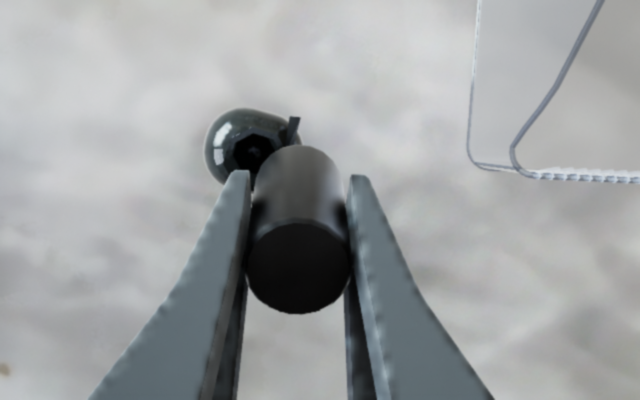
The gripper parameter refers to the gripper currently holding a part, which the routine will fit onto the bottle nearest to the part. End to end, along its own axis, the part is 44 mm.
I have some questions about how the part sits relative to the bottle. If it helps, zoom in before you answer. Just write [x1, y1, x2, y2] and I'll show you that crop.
[190, 60, 430, 300]
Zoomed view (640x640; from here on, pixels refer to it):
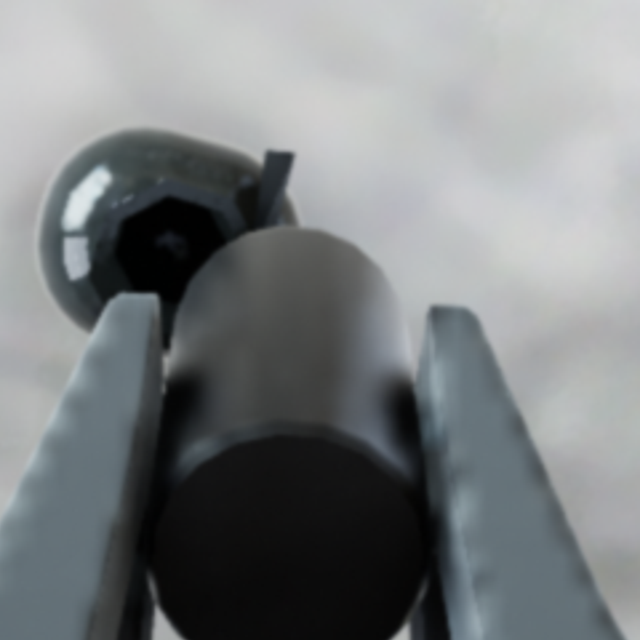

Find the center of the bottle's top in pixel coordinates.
(176, 267)

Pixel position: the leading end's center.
(291, 336)

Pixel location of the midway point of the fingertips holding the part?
(291, 342)

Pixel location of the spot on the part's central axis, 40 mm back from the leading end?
(288, 532)

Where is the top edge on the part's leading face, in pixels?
(290, 223)

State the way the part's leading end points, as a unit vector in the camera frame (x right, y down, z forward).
[-0.03, -0.34, 0.94]

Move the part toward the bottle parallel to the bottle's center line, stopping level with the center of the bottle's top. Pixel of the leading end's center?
(286, 331)

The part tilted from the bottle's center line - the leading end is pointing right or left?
right

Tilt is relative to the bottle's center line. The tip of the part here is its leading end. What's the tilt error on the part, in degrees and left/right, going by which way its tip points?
4.8° right

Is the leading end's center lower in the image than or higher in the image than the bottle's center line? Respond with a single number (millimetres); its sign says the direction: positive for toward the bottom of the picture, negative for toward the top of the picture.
6.0

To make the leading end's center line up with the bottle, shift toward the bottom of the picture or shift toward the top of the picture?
up

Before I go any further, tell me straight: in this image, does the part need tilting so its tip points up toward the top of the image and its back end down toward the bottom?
No

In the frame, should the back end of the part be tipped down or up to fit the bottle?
up

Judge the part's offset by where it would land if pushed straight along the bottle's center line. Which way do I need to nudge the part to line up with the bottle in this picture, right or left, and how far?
Left, 10.0 mm

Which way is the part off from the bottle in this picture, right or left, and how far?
Right, 10.0 mm
